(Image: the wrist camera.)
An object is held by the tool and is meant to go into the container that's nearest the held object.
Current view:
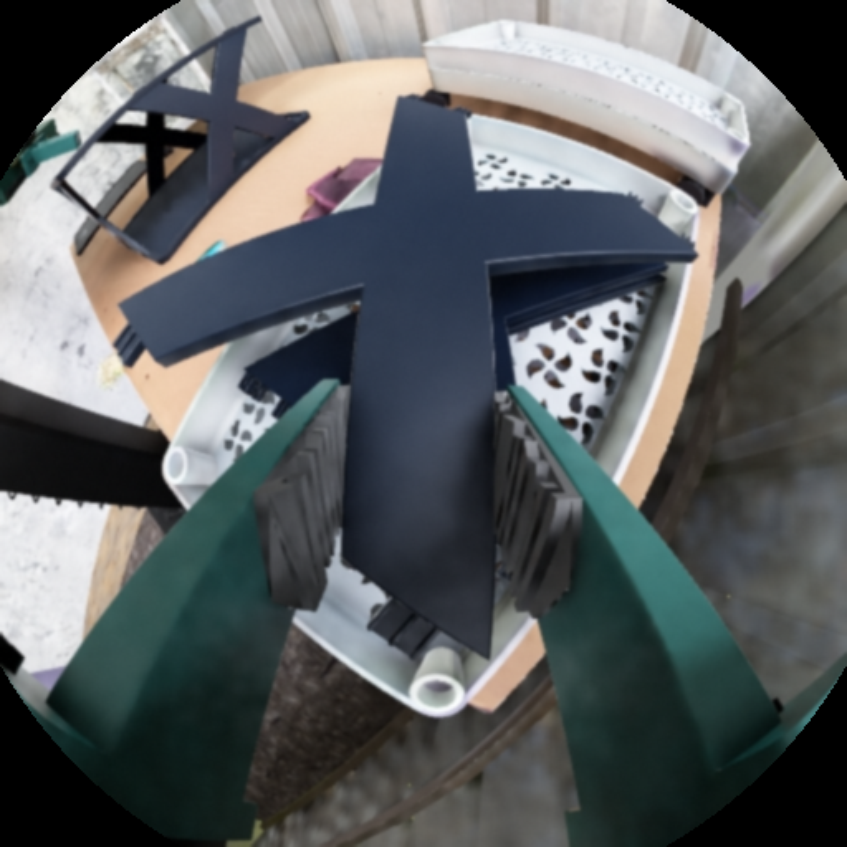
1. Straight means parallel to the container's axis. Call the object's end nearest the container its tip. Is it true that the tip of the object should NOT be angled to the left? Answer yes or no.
yes
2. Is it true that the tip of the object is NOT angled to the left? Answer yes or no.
no
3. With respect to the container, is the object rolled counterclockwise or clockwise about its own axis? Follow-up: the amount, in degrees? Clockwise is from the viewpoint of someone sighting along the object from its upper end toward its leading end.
Clockwise, 5°
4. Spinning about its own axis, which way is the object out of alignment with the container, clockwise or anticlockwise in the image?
It's out clockwise.
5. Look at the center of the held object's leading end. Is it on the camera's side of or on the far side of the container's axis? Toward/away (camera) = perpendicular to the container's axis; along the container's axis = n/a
Camera's side
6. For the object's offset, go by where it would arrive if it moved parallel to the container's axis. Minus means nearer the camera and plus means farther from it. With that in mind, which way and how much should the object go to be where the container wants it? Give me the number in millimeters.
+7 mm
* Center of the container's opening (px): [457, 289]
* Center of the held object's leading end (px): [425, 246]
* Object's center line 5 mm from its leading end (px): [425, 234]
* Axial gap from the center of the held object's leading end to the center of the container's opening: 36 mm
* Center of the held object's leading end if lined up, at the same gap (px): [447, 225]
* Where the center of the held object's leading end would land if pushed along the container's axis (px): [440, 308]
